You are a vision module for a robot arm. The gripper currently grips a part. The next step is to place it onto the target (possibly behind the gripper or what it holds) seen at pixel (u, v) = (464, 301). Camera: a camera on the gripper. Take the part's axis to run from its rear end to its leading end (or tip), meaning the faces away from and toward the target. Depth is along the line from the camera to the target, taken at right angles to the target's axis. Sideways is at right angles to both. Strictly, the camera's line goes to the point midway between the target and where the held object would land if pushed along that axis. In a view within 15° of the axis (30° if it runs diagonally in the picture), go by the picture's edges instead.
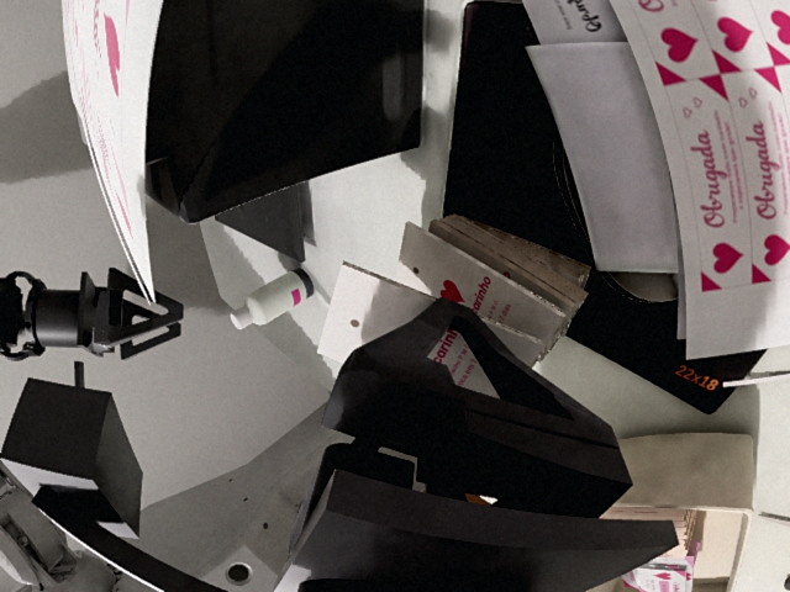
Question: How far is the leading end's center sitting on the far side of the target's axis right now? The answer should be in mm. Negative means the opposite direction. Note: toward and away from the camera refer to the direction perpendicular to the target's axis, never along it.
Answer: -3
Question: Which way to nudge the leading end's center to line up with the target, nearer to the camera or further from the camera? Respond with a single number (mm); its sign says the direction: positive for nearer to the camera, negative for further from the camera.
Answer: -3
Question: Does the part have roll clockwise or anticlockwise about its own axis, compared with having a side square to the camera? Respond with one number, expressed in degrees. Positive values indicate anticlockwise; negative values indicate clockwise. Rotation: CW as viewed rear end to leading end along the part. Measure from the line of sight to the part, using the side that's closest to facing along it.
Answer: -12.9
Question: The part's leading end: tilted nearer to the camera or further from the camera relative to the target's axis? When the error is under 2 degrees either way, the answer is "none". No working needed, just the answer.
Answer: Further
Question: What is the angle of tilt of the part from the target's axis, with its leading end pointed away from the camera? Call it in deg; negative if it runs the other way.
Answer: +21.9
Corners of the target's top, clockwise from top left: (404, 221), (561, 315), (518, 379), (391, 291)
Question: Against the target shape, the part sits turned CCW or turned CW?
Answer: CW
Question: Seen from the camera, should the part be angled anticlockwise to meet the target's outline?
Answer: Yes
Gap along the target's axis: 39 mm
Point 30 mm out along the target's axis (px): (430, 332)
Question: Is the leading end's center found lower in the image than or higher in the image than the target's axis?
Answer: Lower
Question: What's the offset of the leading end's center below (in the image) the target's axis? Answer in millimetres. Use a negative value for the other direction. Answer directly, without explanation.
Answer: +3
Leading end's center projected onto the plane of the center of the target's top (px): (471, 304)
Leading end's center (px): (425, 346)
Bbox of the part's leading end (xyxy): [318, 260, 544, 413]
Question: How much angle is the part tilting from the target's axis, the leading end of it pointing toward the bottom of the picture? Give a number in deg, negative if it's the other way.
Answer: -20.7
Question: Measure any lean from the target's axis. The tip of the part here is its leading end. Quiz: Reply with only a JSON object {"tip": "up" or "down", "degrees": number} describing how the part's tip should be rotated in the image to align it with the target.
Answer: {"tip": "down", "degrees": 20.7}
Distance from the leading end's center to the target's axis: 4 mm
